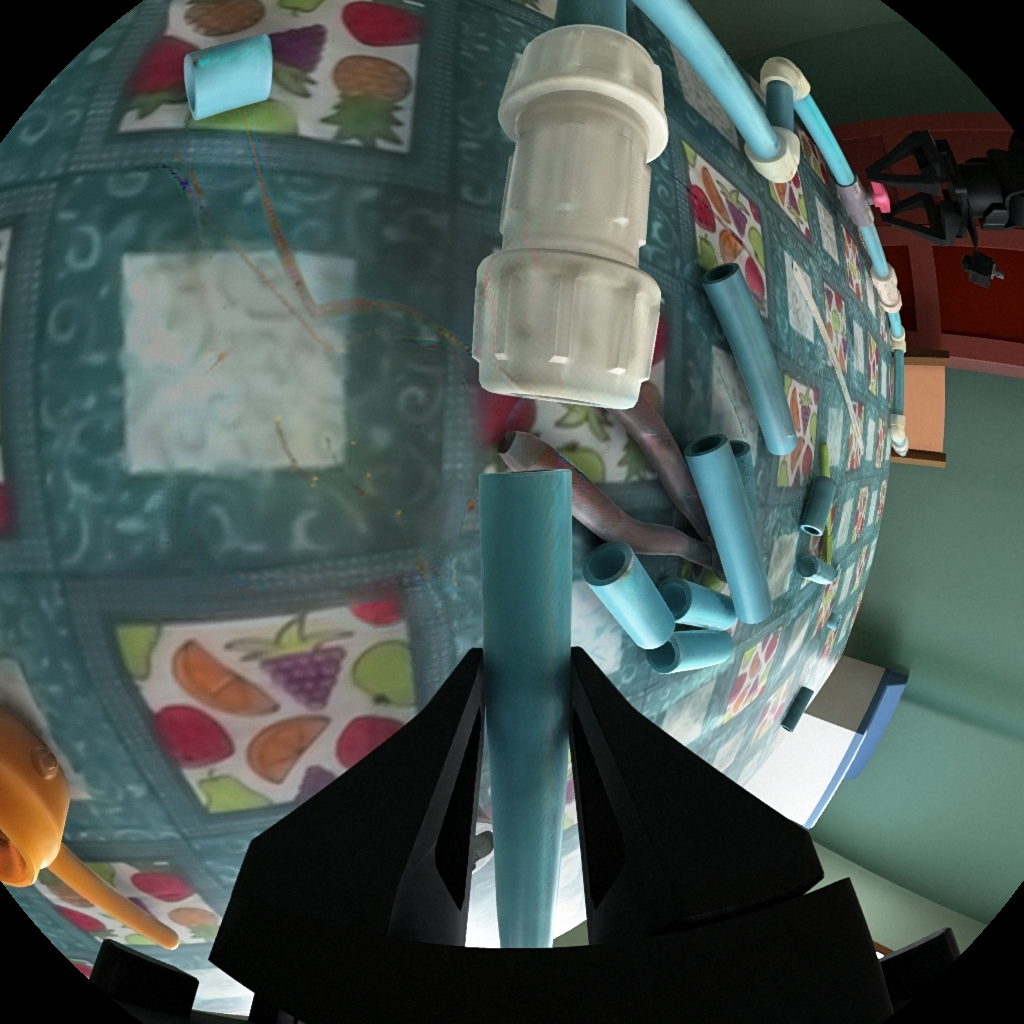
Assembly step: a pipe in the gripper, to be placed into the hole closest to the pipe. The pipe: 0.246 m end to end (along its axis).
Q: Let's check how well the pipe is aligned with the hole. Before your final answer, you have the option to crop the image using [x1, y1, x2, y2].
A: [260, 290, 800, 830]
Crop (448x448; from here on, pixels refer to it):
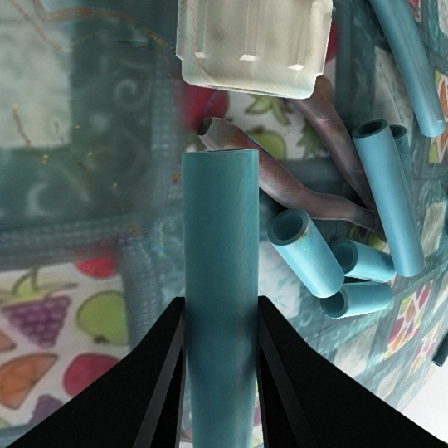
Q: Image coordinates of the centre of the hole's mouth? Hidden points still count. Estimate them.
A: (247,90)
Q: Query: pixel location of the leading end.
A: (220,148)
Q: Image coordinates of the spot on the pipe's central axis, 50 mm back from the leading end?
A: (221,319)
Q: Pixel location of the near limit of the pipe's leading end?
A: (218,147)
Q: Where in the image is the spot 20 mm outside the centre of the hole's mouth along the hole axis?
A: (238,163)
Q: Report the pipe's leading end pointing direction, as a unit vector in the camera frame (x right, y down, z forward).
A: [-0.01, -1.00, -0.08]
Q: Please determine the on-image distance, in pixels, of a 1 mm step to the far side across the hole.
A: 0.2
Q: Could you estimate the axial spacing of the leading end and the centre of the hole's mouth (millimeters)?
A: 16.5 mm
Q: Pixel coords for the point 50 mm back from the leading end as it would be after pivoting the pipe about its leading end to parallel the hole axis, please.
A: (200,307)
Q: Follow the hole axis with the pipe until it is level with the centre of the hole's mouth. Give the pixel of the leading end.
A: (227,88)
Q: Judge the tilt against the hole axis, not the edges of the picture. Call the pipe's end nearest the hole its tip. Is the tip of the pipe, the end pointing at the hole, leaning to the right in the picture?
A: No
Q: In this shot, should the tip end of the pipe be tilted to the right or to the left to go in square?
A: It should be tilted to the right.
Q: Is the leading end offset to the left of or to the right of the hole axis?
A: Left
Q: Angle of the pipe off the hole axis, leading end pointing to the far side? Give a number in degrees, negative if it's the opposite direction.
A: 8
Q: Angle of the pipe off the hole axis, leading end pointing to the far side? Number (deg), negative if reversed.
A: 8
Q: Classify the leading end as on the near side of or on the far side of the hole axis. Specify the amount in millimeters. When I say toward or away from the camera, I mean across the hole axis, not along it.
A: Unclear from this view: somewhere between 4.0 mm to the near side and 18.0 mm to the far side. A closer look or another angle would help.
